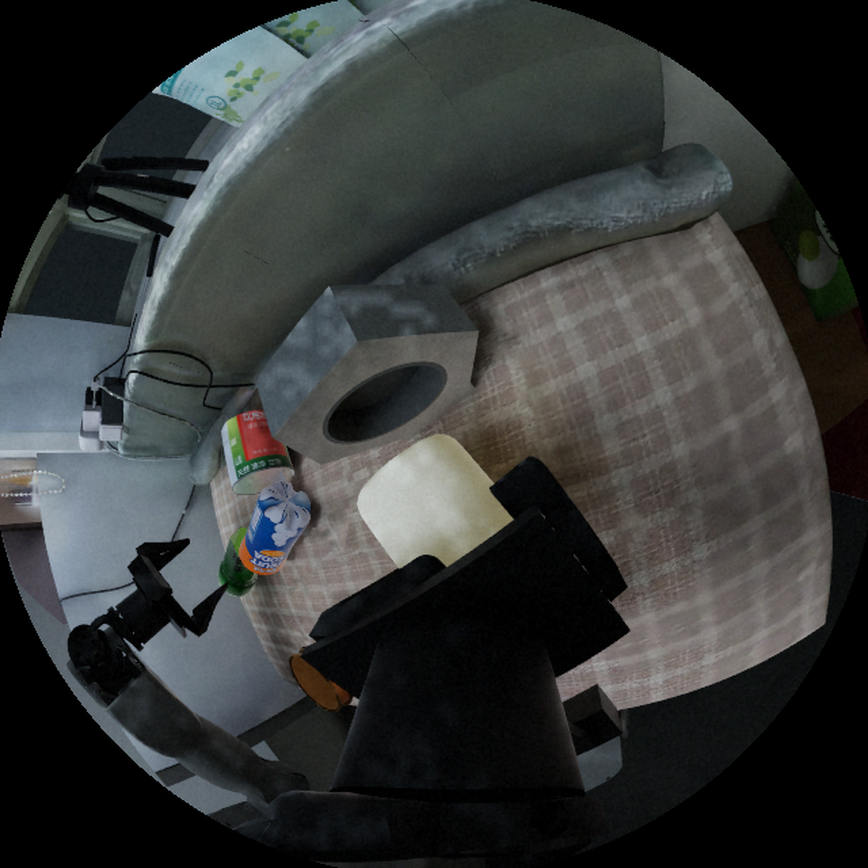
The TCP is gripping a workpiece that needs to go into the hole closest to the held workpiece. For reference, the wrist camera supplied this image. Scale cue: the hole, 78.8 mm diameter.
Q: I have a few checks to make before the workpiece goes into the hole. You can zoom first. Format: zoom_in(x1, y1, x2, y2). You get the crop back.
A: zoom_in(230, 300, 540, 610)
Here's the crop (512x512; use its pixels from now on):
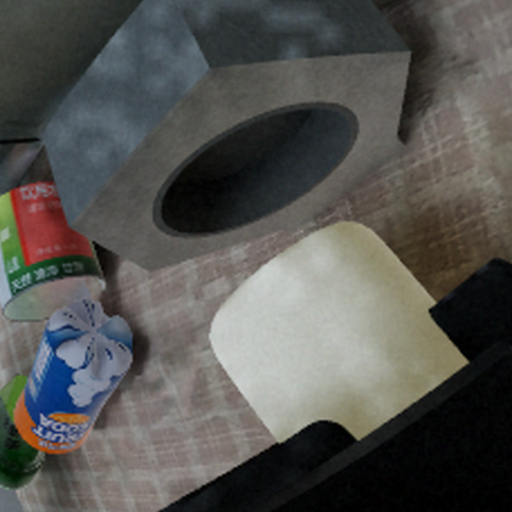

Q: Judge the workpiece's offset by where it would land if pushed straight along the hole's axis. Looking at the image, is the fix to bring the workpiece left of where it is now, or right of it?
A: The fix is to bring it right.

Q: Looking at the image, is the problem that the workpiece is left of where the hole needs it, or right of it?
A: It's left of it.

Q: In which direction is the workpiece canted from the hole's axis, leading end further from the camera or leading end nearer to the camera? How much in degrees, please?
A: 1° further

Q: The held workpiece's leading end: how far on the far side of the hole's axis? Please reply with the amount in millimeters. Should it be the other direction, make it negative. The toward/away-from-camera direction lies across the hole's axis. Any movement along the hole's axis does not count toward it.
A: 6.4

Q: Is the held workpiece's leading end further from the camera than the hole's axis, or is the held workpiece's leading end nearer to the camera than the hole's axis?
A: further

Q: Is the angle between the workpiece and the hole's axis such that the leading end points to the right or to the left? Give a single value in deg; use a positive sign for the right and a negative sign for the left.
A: -10

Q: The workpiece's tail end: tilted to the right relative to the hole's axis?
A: yes
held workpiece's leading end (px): [283, 278]
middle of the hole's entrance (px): [259, 177]
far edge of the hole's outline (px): [274, 210]
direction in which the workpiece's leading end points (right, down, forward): [-0.62, -0.75, 0.25]
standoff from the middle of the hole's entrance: 37.0 mm
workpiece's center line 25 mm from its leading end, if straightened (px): [315, 338]
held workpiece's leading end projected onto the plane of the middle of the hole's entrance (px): [240, 195]
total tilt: 10°
